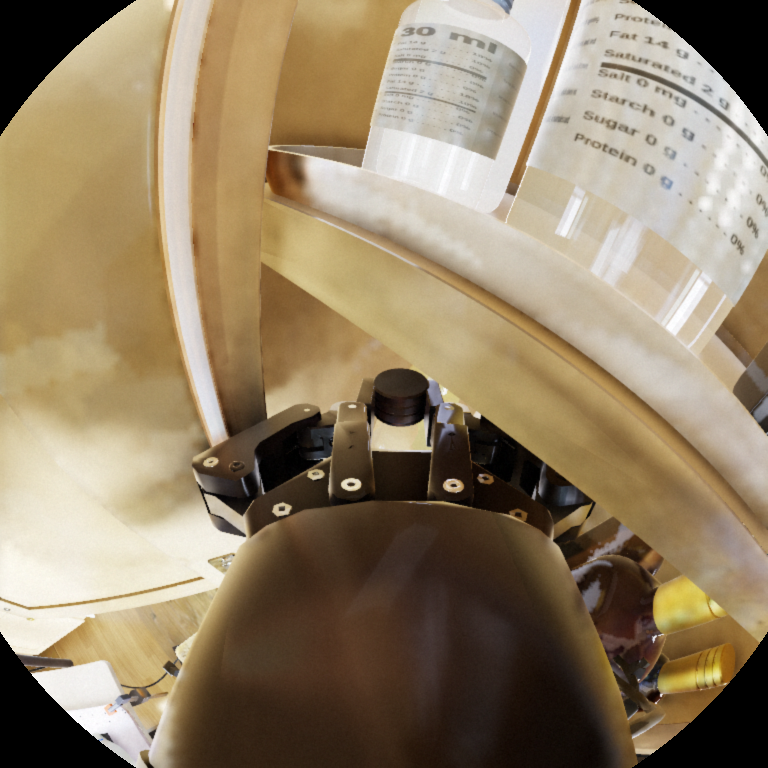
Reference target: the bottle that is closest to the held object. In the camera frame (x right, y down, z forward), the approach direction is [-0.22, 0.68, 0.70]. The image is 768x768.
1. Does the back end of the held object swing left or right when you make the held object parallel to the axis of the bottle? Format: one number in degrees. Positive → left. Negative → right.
-16
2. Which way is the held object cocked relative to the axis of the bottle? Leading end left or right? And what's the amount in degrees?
right, 16°
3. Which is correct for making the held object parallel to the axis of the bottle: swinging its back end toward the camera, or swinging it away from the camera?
toward
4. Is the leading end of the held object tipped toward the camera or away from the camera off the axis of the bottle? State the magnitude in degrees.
toward, 9°
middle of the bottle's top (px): [397, 425]
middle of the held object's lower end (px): [400, 409]
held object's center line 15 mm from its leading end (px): [400, 386]
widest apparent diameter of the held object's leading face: 54 px
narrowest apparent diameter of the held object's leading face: 32 px
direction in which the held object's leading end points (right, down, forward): [0.00, 0.84, 0.54]
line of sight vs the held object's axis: 53°
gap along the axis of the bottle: 14.3 mm
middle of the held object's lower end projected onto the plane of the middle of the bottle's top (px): [393, 424]
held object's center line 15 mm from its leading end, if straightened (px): [407, 391]
